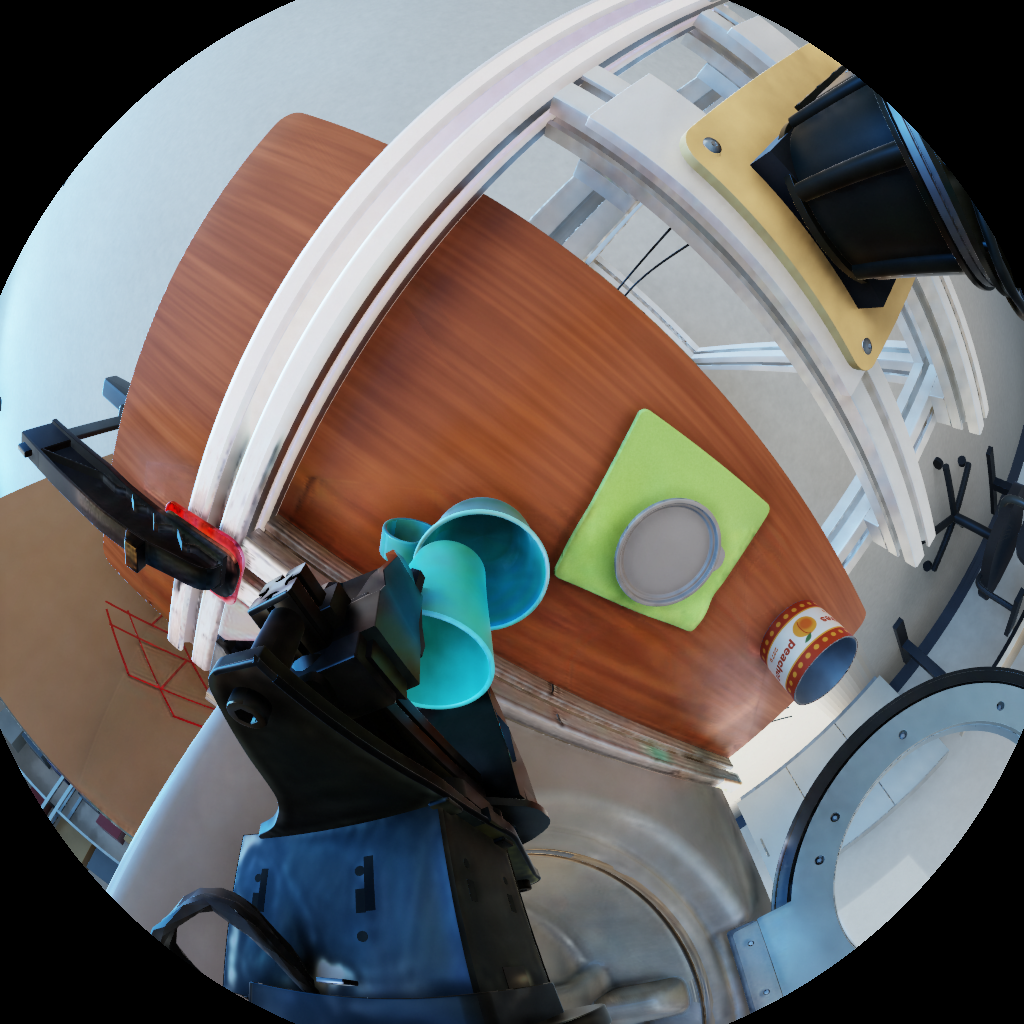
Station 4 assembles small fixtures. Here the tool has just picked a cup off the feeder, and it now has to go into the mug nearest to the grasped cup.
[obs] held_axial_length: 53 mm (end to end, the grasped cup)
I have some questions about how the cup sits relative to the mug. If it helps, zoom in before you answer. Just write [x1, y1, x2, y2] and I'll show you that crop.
[250, 450, 550, 750]
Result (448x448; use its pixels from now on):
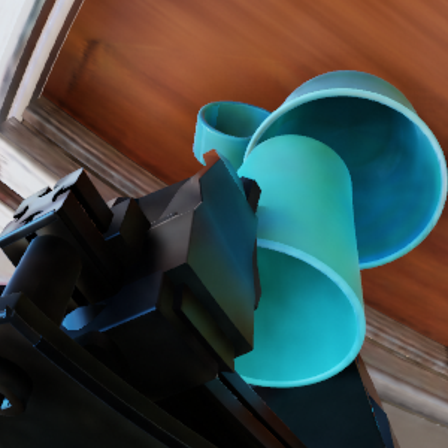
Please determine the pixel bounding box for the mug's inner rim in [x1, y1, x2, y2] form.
[247, 96, 440, 266]
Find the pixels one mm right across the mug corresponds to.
3.6
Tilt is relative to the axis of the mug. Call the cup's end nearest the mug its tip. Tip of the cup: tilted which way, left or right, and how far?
2° to the right
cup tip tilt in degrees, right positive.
2
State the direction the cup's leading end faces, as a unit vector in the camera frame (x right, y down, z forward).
[0.01, -0.38, 0.92]
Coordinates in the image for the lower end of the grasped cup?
(296, 182)
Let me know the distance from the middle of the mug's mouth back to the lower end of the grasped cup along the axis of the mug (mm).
4 mm
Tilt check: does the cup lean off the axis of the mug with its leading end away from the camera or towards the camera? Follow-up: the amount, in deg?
Towards, 4 degrees
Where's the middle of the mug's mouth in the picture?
(344, 188)
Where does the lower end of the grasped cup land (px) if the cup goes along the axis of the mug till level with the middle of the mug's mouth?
(298, 175)
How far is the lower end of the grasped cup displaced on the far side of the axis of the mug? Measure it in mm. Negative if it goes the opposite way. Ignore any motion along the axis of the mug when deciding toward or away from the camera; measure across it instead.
-2
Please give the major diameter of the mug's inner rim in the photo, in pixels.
193 px
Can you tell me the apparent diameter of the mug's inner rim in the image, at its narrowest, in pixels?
169 px
